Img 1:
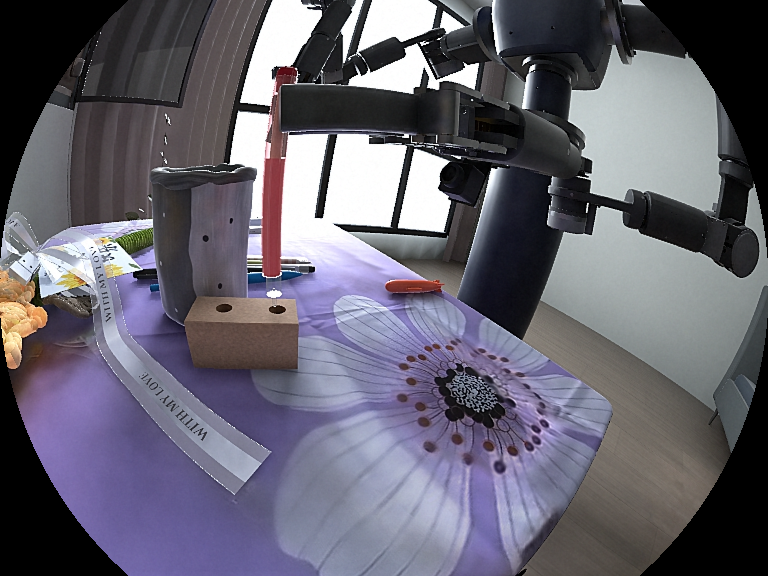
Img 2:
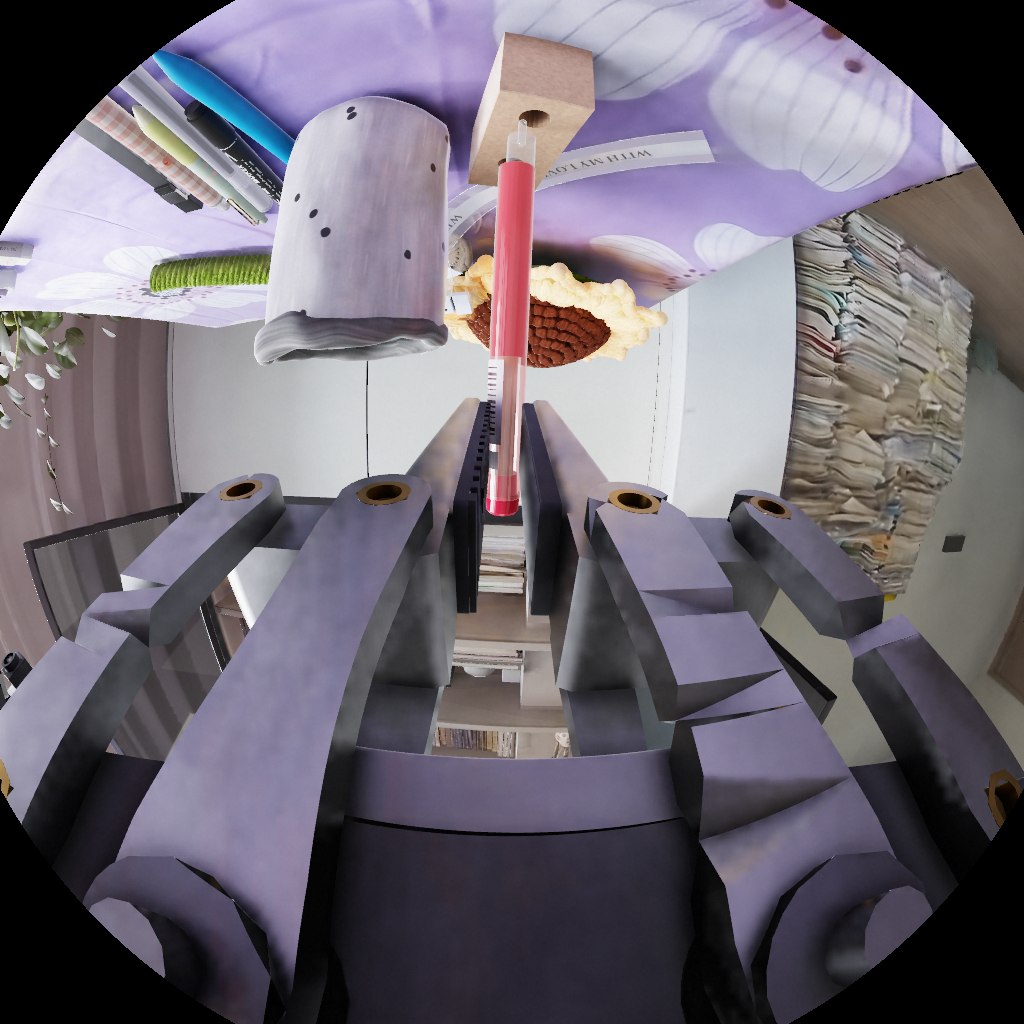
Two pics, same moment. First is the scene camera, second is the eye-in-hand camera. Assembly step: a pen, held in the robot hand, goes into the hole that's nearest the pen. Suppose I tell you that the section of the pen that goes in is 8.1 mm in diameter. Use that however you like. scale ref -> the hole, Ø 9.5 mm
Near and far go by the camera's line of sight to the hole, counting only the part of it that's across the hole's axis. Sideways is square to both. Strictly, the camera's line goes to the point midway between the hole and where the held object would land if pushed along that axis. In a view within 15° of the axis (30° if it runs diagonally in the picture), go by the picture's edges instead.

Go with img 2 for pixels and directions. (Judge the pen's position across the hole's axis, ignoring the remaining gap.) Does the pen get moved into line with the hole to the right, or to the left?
right

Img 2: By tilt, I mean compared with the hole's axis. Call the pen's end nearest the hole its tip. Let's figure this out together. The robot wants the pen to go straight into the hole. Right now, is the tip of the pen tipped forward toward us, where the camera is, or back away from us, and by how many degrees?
Forward toward us, 4 degrees.
